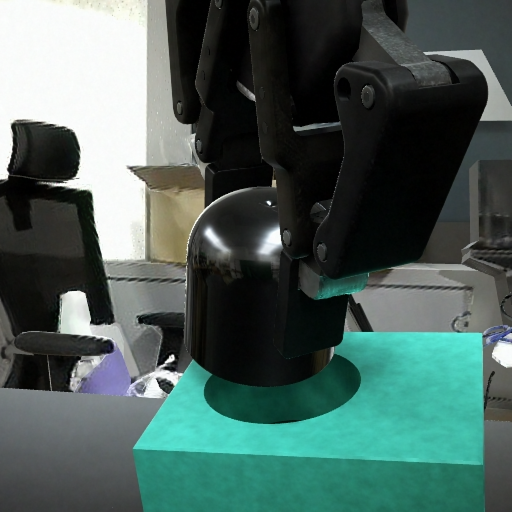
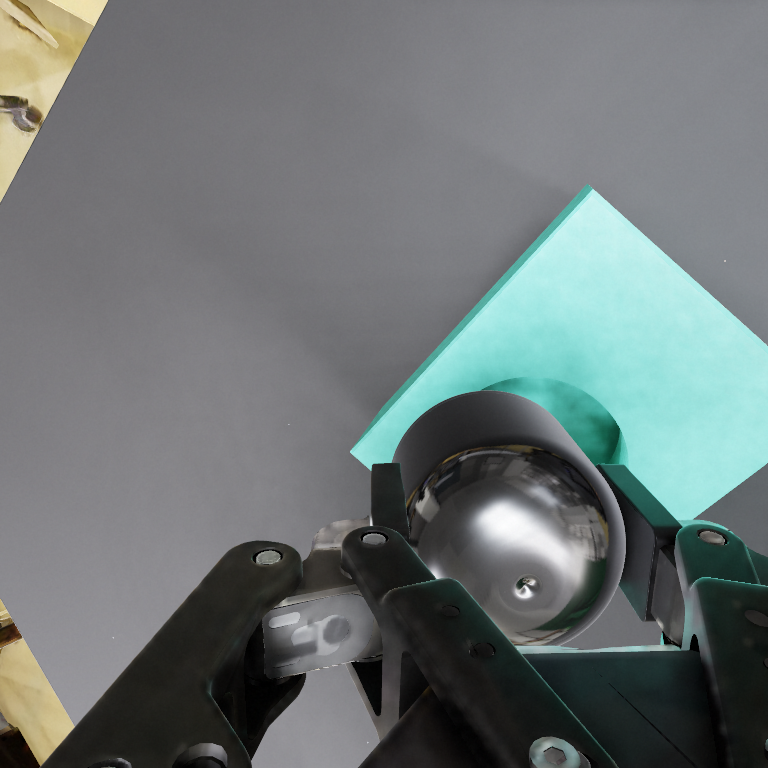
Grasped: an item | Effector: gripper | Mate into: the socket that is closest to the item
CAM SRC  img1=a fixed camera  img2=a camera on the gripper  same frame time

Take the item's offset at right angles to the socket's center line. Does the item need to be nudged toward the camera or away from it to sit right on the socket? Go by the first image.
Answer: Toward it
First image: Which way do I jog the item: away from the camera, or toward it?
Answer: toward
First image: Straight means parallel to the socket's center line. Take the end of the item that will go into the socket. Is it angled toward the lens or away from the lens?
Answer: Away from the lens
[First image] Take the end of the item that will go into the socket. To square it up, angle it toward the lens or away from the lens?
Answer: Toward the lens
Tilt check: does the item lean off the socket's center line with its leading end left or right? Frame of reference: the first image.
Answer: Left
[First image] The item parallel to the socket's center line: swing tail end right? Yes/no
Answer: No
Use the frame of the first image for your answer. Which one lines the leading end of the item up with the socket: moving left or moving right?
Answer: Right
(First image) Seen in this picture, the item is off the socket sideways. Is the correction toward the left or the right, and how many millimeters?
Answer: Toward the right, 5.8 mm
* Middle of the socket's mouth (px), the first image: (281, 382)
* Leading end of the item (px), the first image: (259, 337)
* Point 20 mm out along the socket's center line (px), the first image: (276, 329)
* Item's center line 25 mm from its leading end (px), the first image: (264, 277)
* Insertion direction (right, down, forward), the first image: [0.11, 0.94, 0.33]
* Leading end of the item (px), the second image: (483, 480)
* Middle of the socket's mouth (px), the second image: (531, 463)
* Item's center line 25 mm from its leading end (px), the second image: (500, 522)
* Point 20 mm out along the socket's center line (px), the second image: (528, 495)
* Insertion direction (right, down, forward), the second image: [0.25, -0.31, 0.92]
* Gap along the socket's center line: 12.6 mm
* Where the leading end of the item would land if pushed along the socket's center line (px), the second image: (487, 461)
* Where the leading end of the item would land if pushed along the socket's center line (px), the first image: (263, 369)
